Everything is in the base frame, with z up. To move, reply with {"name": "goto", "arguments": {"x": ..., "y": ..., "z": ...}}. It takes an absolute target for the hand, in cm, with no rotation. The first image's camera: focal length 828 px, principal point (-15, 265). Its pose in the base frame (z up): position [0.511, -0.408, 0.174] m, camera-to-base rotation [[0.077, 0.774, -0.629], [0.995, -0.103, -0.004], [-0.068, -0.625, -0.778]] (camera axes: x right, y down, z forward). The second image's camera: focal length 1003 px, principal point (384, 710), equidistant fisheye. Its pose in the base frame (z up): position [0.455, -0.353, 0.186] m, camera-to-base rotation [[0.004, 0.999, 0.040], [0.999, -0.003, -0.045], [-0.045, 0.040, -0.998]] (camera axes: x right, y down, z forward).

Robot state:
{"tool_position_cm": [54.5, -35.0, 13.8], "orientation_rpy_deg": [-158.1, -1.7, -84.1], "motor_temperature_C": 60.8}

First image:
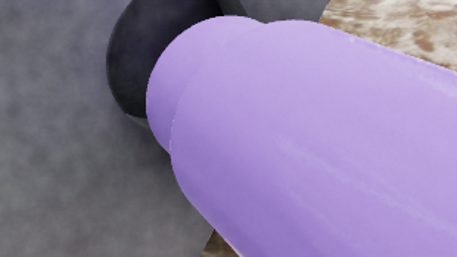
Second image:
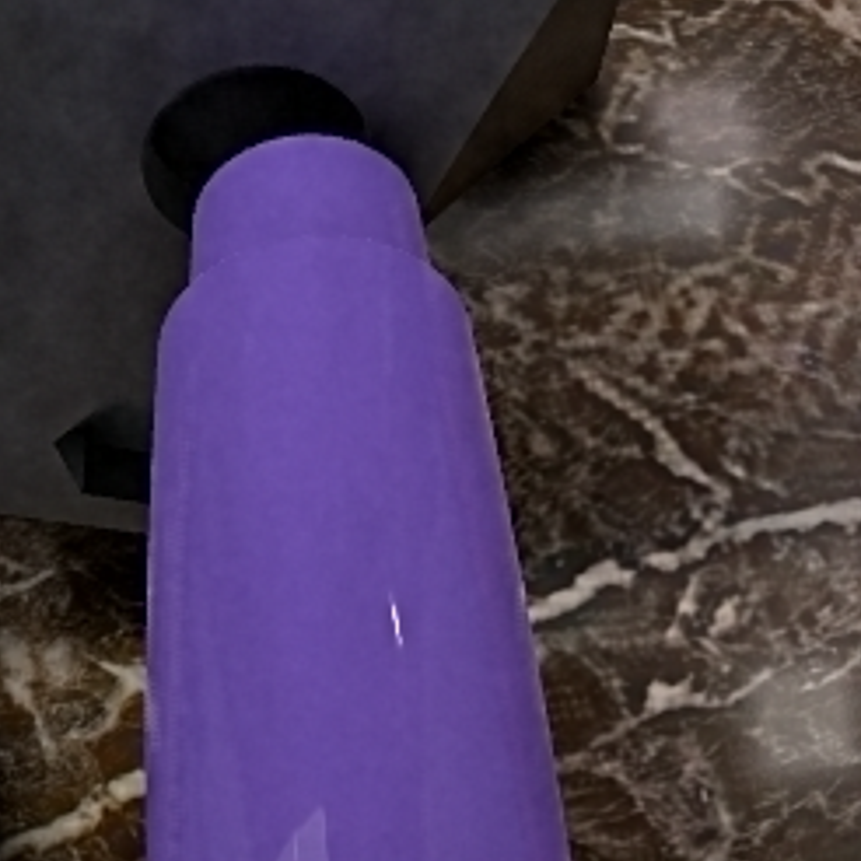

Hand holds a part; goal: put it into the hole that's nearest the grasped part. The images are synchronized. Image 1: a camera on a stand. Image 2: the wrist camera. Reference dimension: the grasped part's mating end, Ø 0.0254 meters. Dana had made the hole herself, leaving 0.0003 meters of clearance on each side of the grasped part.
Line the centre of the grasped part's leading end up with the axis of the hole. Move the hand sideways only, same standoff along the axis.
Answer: {"name": "goto", "arguments": {"x": 54.3, "y": -35.5, "z": 14.3}}
